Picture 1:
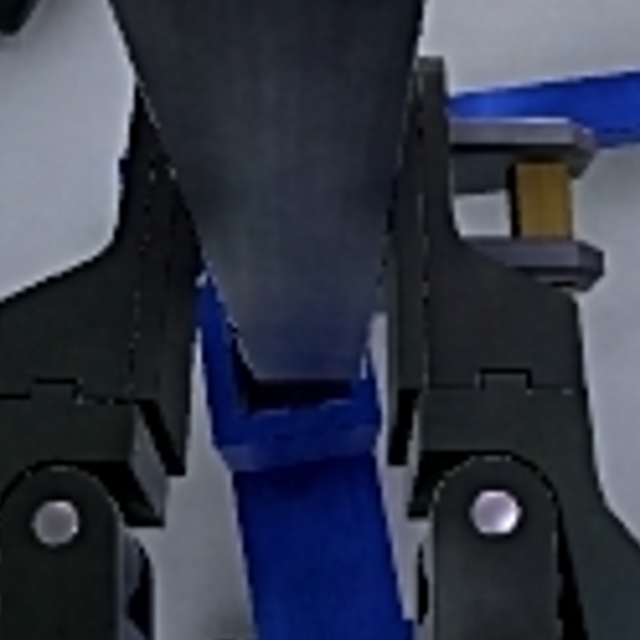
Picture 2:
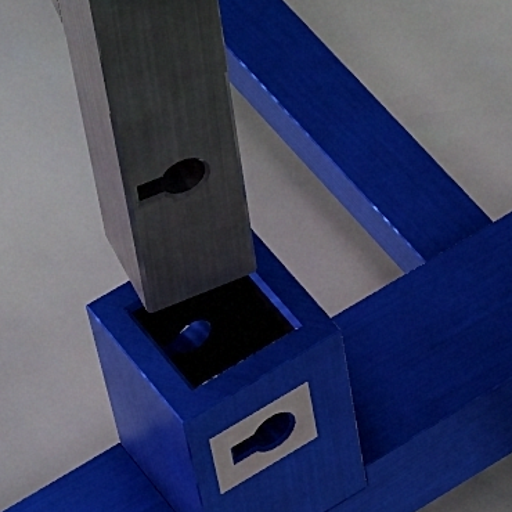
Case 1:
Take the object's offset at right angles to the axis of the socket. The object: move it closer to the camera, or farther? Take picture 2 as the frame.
Closer
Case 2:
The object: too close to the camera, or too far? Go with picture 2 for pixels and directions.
Too far
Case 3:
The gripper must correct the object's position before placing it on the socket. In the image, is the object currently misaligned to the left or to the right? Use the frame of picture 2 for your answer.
To the left
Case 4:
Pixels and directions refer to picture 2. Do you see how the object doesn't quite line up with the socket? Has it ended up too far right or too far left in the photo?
It's ended up too far left.
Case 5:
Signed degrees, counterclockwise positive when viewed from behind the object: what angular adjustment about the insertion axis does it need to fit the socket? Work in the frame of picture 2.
+9
